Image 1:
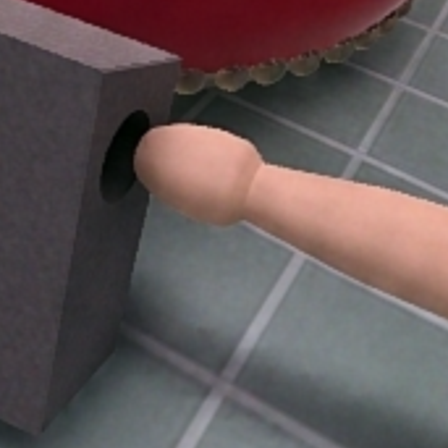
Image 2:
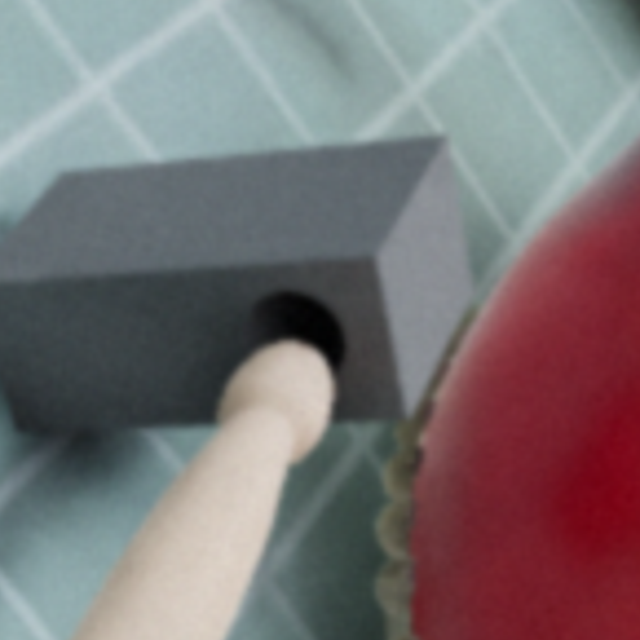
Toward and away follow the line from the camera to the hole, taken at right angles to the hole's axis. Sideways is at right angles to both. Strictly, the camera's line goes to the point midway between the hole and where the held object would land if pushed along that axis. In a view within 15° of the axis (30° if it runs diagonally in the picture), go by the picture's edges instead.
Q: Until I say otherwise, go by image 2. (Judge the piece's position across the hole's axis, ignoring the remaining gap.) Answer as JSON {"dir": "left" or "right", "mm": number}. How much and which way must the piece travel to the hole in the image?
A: {"dir": "left", "mm": 2}
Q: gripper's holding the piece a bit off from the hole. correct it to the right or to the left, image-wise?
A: to the left
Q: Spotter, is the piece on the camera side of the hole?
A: No
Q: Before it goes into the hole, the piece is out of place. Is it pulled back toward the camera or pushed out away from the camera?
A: Pushed out
